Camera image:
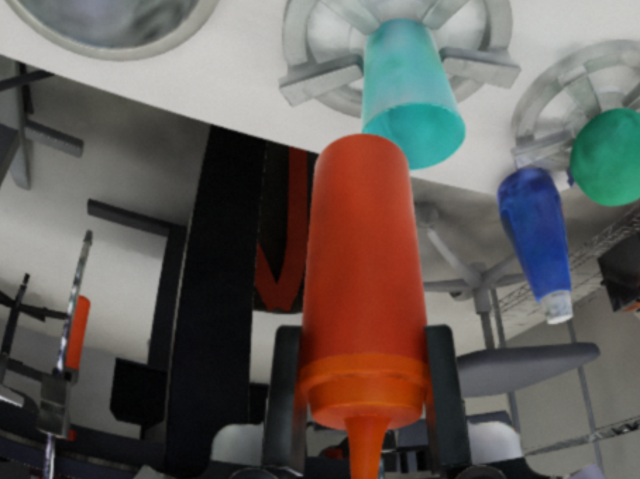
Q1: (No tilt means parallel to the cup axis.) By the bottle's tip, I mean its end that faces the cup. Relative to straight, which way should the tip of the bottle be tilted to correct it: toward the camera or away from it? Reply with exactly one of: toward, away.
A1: toward
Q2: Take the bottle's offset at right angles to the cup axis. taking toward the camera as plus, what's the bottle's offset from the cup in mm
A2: +22.8 mm
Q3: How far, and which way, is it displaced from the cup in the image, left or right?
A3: 22.2 mm left
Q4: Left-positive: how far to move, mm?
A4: -22.2 mm
